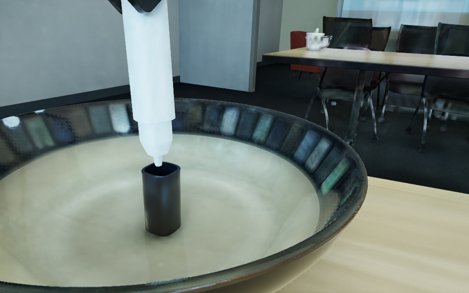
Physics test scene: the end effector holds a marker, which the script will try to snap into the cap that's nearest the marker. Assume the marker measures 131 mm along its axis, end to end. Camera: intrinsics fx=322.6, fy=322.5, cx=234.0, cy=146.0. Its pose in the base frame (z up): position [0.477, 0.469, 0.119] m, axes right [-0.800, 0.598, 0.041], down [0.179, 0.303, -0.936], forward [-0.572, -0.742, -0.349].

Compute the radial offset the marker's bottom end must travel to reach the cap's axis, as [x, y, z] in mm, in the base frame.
[-1.7, -0.9, 0.0]

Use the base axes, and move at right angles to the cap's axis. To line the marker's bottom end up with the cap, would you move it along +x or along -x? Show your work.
Move right ≈ 1.2 mm, along [-0.92, 0.40, 0.00]
Move to the far side ≈ 1.6 mm, along [-0.40, -0.92, 0.00]
x: 1.2 × -0.92 + 1.6 × -0.4 = -1.7 mm
Answer: -x

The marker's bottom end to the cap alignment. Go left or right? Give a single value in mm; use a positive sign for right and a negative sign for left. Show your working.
Leading end at [158, 166], cap at [161, 169]
Gap along the axis ≈ 2.4 mm
Pushed straight in, it lands at [158, 170]
Its miss has a component of 2.4 px left
Scale that way ≈ 2.0 px/mm
Offset = 2.4 / 2.0 = 1.2 mm
Answer: 1.2

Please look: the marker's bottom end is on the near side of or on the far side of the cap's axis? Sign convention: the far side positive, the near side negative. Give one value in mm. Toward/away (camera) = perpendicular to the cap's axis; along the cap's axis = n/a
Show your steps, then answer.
Leading end at [158, 166], cap at [161, 169]
Gap along the axis ≈ 2.4 mm
Pushed straight in, it lands at [158, 170]
Its miss has a component of 1.3 px to the near side
Scale that way ≈ 0.81 px/mm
Offset = 1.3 / 0.81 = 1.6 mm
Answer: -1.6

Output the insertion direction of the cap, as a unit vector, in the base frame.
[0.00, 0.00, -1.00]

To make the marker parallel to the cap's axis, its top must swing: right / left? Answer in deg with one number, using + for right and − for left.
2

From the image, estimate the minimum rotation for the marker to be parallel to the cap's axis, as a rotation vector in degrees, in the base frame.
[-2, -1, 0]
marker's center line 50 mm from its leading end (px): [150, 65]
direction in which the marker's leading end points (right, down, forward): [0.00, 0.94, 0.33]
